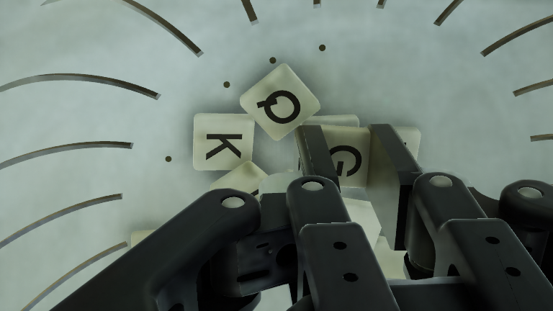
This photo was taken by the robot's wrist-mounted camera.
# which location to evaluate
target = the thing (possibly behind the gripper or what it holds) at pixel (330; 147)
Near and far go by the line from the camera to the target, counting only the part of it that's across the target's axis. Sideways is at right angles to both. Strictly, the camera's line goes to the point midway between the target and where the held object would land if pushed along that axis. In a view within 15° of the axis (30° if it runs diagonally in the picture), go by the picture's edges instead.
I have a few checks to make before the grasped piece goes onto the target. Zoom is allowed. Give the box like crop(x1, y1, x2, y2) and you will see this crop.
crop(260, 60, 410, 210)
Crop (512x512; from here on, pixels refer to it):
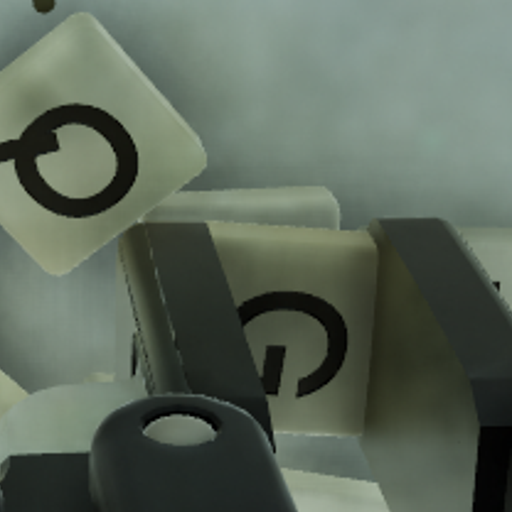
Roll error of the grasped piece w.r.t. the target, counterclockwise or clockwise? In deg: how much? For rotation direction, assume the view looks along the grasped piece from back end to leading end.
Clockwise, 6.8 degrees
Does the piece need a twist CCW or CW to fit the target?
It needs a 6.8° twist CCW.
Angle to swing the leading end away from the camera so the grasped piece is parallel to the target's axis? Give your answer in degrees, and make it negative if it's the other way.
0.3
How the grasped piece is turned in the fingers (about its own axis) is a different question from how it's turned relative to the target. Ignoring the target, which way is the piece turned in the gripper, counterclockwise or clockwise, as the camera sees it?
It's turned clockwise in the gripper.
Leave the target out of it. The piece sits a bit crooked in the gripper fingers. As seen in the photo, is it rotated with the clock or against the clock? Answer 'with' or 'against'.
with
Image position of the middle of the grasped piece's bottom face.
[275, 319]
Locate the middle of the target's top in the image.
[241, 297]
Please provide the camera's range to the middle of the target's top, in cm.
18.7 cm
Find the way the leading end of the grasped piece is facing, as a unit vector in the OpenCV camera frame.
[-0.07, -0.44, 0.90]
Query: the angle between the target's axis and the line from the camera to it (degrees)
26.6 degrees
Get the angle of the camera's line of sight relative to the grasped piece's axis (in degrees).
27.9 degrees
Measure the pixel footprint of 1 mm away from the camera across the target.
9.4
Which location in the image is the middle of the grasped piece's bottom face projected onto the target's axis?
[260, 345]
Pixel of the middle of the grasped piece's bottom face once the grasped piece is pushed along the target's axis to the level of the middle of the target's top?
[254, 273]
